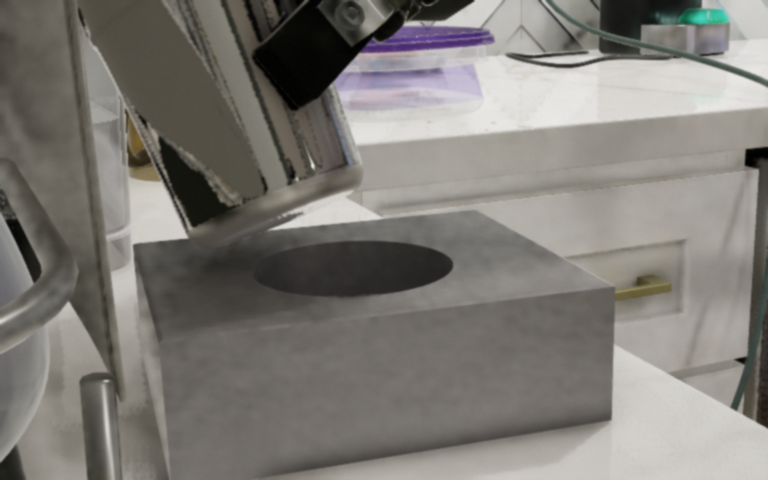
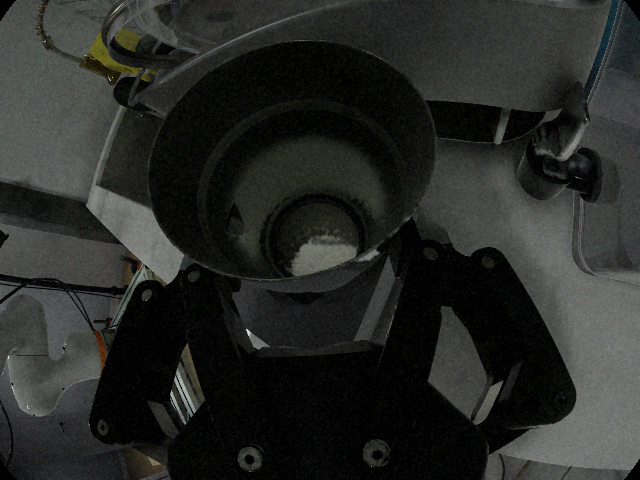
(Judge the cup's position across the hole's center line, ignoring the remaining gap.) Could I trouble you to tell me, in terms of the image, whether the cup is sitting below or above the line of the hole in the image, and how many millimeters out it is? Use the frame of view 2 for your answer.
Above, 13.1 mm
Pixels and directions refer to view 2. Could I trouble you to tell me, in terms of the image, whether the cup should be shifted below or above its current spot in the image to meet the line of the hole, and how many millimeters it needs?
Below, 13.1 mm
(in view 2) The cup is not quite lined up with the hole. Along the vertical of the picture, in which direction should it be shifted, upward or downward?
Downward
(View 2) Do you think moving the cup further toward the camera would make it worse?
Yes
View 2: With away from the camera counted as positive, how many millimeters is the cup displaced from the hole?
-21.2 mm
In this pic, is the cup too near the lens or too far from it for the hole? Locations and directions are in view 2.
Too near
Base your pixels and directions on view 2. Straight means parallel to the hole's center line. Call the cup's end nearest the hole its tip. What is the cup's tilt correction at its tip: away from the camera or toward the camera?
The tip needs 22° toward the camera.
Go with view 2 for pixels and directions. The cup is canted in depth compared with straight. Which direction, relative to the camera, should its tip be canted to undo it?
Toward the camera
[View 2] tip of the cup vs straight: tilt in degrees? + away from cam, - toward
+22°
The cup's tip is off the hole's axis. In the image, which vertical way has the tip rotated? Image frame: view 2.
Down
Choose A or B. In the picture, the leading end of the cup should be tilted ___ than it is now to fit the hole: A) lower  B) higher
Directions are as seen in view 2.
B
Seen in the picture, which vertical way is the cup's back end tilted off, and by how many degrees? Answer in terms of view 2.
Up, 12°
